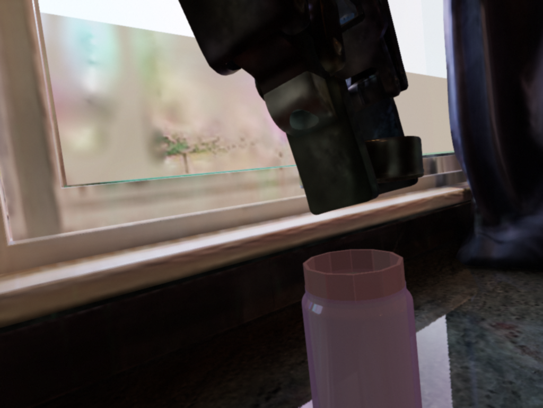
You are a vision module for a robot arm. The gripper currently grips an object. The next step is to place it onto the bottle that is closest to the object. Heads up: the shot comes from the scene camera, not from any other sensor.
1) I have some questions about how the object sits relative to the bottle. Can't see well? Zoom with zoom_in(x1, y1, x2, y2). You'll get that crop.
zoom_in(270, 100, 540, 370)
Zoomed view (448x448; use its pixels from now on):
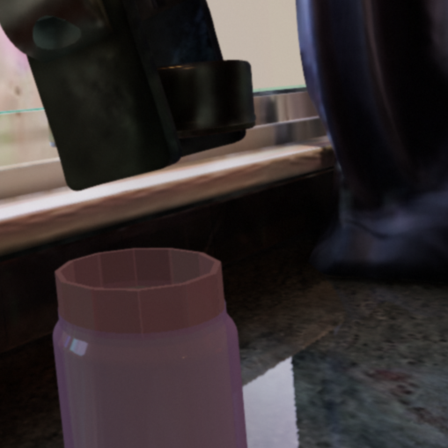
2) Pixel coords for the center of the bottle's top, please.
(134, 266)
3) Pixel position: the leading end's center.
(148, 136)
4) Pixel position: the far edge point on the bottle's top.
(134, 248)
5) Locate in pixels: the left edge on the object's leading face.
(50, 146)
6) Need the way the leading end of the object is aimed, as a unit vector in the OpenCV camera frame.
[0.11, 0.99, 0.08]
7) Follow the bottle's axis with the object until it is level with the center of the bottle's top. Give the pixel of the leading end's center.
(160, 269)
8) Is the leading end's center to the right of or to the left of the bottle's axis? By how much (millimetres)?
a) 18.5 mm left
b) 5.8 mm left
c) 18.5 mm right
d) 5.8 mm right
d
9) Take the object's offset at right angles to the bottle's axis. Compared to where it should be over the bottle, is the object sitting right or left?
right
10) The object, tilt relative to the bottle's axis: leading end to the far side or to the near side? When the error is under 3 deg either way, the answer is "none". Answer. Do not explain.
none
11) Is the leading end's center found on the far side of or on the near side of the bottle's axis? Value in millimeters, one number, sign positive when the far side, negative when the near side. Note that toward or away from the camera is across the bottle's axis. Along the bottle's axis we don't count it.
-3.6
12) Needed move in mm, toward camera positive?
-3.6 mm
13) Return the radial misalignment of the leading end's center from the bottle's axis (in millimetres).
6.8 mm
